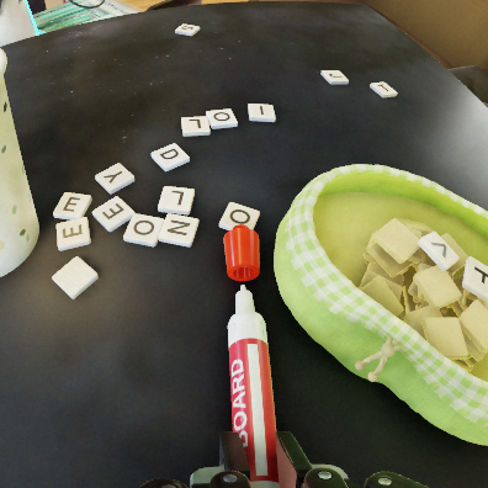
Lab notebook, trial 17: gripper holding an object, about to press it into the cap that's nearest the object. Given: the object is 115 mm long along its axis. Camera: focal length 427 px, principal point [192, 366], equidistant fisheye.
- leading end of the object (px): [242, 285]
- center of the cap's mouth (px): [243, 273]
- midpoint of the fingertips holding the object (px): [254, 453]
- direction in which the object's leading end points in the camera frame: [0.00, -0.86, 0.51]
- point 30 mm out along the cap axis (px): [246, 326]
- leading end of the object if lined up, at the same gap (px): [244, 280]
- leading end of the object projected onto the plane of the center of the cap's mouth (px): [242, 277]

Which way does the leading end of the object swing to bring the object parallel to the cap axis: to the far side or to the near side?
near side

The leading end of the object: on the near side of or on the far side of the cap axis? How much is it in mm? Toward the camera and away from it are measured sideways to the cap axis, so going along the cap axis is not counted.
far side, 4.5 mm

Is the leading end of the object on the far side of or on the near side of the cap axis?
far side
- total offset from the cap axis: 4.5 mm
